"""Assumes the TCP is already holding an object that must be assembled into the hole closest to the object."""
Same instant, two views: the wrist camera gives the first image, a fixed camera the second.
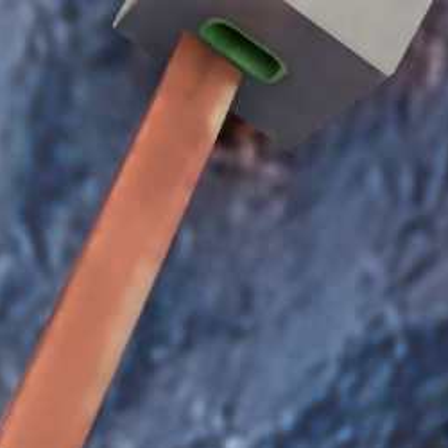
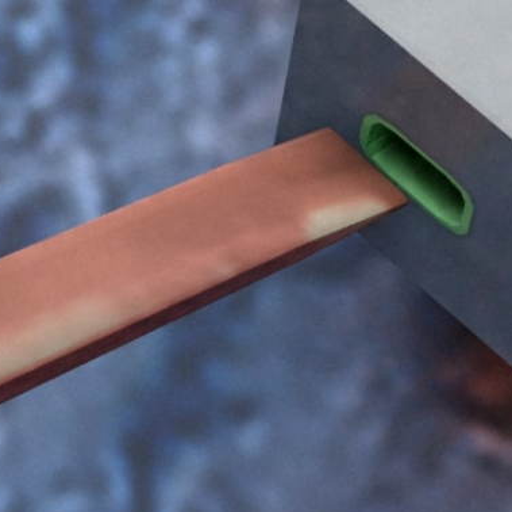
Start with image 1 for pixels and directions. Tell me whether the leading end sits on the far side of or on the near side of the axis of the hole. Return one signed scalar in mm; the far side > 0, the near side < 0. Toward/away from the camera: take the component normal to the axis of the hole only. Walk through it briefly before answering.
Image 1: leading end at (213, 53), hole at (242, 50)
Image 2: leading end at (367, 165), hole at (415, 173)
Let g be the gap along the axis, d the offset away from image 1's camera, and s the offset to the right in image 1
s ≈ -3.5 mm
In image 1 it looks 1.8 mm out along the axis: 0.84 g + 0.55 d = 1.8
In image 2 it looks -2.9 mm across the axis (down is positive): 0.64 d + 0.77 s = -2.9
Solving: g = 2.4 mm, d = -0.3 mm
Final answer: -0.3
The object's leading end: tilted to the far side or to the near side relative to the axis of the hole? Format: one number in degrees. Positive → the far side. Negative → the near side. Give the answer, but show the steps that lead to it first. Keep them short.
If it were straight, the object would be seen about 57° from end-on
It's seen about 43° from end-on
Its rear end leans 57 - 43 = 14° to the near side, so its leading end points to the far side
Final answer: 14
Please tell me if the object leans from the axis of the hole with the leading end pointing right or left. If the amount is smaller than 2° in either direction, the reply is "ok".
Left
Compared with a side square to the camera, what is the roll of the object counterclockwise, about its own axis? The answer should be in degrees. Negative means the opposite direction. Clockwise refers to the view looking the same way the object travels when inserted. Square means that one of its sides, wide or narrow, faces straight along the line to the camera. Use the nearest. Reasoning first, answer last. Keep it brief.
Across its leading end, its midline runs from (184, 30) to (241, 74)
Square to the camera, that would run from (179, 38) to (247, 67)
So it's rolled about 16° clockwise
Final answer: -16
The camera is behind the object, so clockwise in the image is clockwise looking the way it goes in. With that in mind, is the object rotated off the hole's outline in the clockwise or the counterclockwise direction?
It's rotated off in the clockwise direction.
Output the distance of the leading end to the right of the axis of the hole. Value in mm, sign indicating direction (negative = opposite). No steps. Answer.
-3.5
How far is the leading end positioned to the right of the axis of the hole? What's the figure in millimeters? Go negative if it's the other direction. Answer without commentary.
-3.5
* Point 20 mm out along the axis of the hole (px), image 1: (175, 177)
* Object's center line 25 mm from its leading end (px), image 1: (149, 189)
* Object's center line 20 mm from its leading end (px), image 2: (212, 234)
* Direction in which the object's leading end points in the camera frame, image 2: [0.63, -0.31, 0.71]
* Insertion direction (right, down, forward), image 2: [0.69, -0.48, 0.54]
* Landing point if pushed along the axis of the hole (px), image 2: (386, 152)
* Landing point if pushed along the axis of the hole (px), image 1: (221, 37)
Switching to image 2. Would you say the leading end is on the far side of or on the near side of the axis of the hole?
Far side
